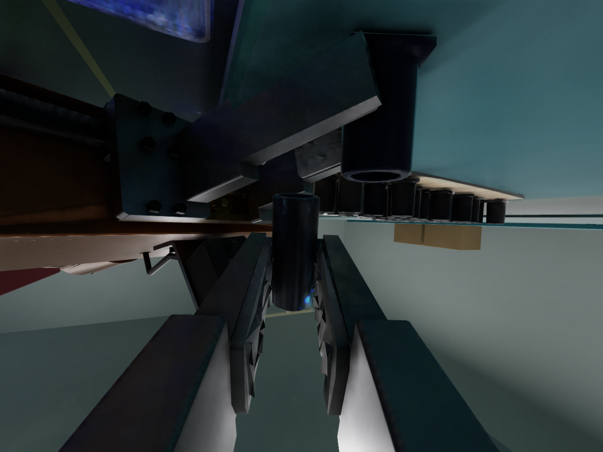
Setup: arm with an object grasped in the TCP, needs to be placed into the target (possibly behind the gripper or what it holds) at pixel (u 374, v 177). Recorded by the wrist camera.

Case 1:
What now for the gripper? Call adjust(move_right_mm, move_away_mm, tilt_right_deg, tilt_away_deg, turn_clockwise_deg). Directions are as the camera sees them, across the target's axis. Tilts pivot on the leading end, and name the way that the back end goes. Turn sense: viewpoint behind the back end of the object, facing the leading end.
adjust(21.0, 7.8, 2, -12, 0)

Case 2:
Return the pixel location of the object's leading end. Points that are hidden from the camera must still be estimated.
[296, 195]

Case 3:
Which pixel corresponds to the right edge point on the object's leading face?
[320, 196]

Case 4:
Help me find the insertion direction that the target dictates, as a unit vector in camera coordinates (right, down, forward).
[0.05, -1.00, -0.02]

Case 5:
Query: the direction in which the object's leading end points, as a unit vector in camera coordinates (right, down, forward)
[0.04, -0.97, -0.23]

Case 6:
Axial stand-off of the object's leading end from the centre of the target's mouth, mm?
6.8 mm

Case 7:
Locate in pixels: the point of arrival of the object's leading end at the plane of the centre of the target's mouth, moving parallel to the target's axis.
[297, 169]

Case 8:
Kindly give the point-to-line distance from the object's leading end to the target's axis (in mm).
22.4 mm
